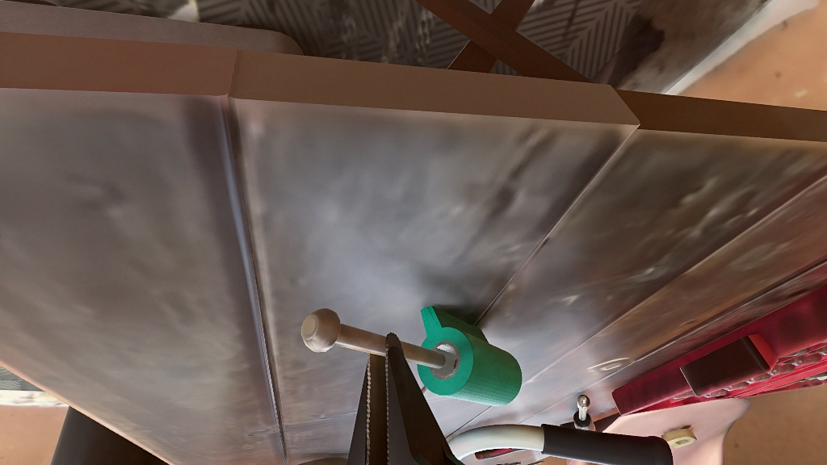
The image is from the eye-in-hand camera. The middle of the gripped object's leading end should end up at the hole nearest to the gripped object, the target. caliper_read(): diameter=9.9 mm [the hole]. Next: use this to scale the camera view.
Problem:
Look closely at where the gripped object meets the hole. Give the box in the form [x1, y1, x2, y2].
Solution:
[390, 320, 490, 420]
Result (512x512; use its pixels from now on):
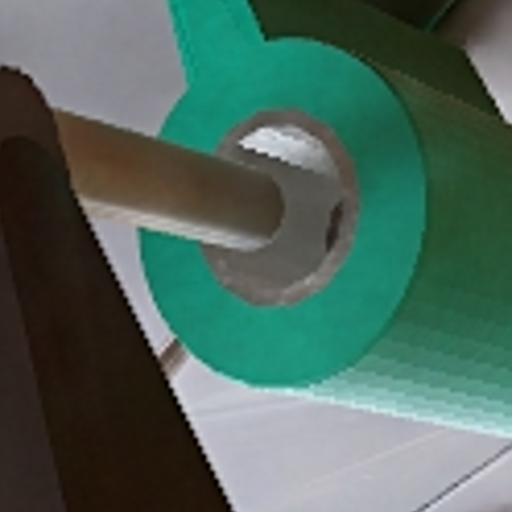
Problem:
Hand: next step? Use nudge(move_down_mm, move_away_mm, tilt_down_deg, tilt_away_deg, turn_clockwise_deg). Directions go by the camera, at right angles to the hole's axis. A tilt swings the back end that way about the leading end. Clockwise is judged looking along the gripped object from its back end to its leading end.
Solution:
nudge(-0.6, 0.0, -1, 1, 0)
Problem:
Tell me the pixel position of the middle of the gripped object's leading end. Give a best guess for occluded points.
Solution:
(254,209)
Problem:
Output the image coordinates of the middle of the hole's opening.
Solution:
(275,205)
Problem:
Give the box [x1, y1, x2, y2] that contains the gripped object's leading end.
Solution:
[220, 168, 288, 250]
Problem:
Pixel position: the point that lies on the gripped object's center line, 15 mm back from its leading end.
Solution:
(117,173)
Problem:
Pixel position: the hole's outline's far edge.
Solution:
(212,185)
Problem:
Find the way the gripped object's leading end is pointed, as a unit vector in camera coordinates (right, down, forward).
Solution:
[0.56, 0.37, 0.74]
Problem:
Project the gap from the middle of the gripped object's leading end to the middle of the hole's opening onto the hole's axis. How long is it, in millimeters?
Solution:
2 mm
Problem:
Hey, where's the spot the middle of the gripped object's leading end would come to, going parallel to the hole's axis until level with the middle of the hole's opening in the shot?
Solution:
(273,215)
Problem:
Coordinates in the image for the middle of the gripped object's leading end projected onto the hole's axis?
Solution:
(256,199)
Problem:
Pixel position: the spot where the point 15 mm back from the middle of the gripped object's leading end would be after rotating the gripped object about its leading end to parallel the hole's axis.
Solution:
(115,165)
